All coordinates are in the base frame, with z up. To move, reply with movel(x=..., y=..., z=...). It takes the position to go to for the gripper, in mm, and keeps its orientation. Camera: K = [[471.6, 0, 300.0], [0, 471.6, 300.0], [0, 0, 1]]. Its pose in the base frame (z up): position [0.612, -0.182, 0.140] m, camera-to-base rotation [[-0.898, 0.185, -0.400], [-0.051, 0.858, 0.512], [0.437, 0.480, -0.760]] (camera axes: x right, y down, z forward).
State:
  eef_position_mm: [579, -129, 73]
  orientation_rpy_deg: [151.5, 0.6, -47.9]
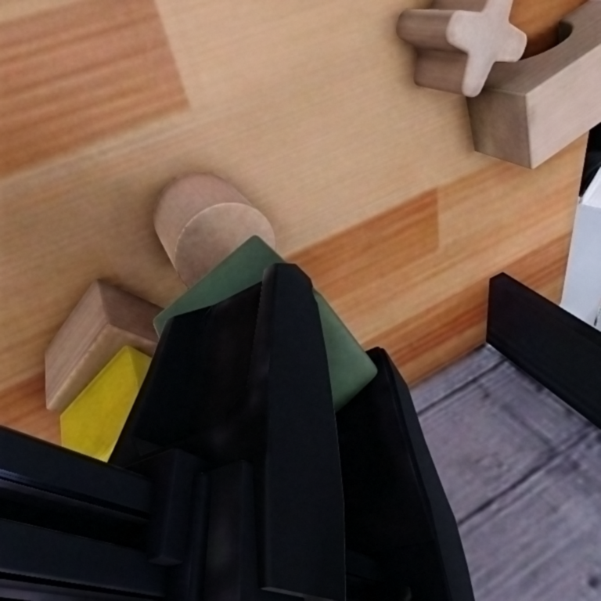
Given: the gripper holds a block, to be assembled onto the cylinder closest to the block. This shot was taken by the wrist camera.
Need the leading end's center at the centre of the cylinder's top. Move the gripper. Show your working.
Now at [579, -129, 73]
Move by [-6, -1, -27]
x: 579 - 6 = 573
y: -129 - 1 = -130
z: 73 - 27 = 46
Answer: movel(x=573, y=-130, z=46)
